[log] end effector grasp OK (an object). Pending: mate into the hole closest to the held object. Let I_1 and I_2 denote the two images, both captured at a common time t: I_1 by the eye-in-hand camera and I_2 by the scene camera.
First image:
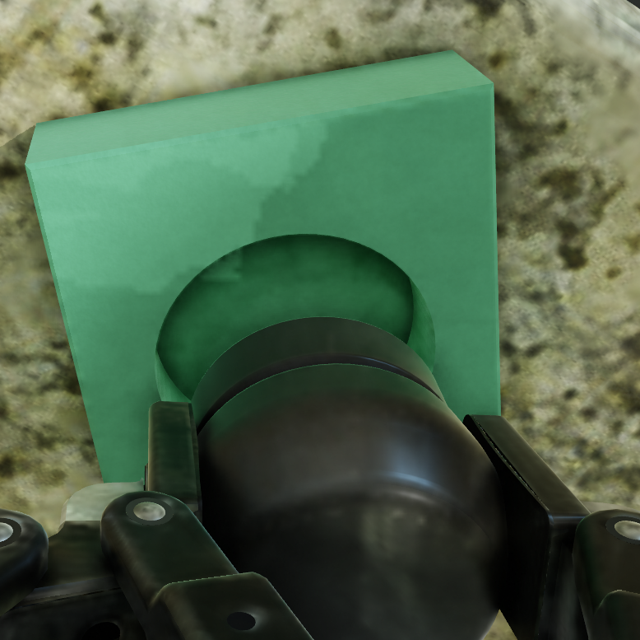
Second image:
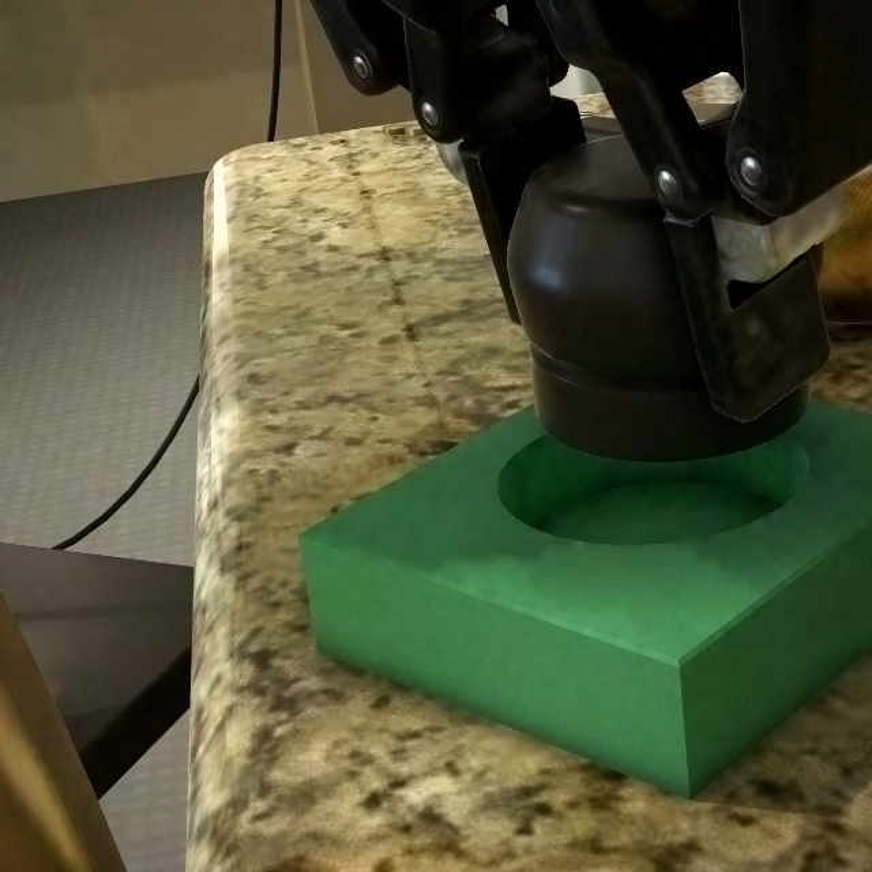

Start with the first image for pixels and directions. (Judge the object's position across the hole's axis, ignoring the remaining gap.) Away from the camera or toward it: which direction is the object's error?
Away from the camera.

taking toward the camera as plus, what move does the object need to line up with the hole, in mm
+8.5 mm

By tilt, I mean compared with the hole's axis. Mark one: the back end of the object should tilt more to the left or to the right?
right
